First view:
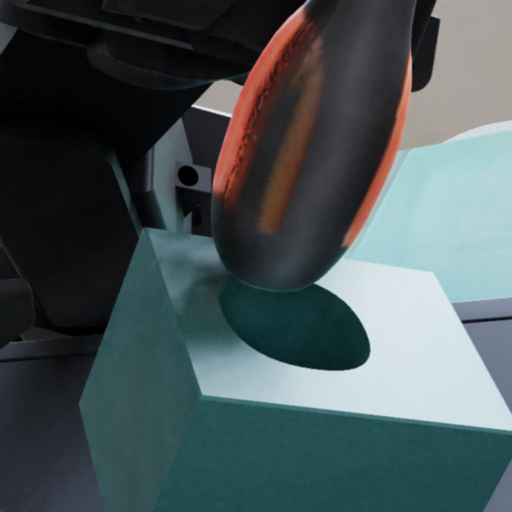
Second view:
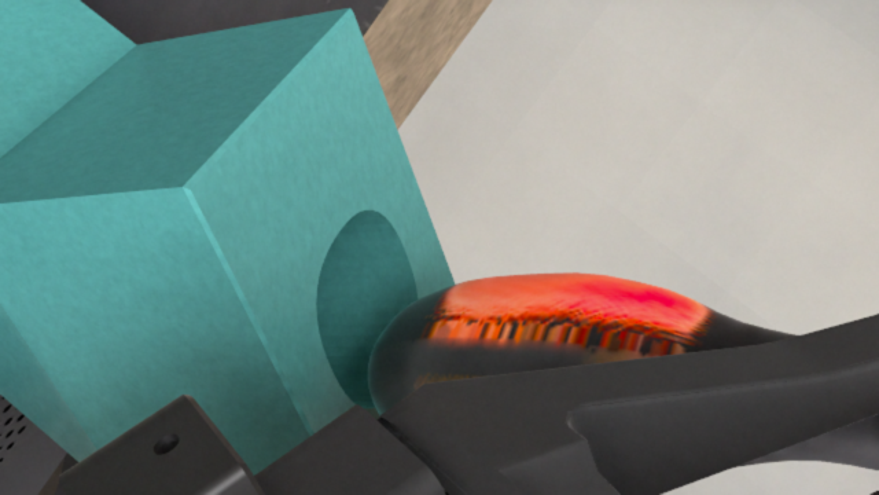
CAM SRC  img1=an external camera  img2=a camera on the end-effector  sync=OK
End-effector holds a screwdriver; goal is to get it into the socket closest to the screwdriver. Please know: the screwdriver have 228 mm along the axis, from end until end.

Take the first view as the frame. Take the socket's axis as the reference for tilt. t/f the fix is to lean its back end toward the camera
true
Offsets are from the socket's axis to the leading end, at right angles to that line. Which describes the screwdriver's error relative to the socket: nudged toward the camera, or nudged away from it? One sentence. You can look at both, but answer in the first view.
It's nudged away from the camera.
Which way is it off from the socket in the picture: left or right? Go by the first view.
Left
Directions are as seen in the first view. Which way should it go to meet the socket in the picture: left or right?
Right
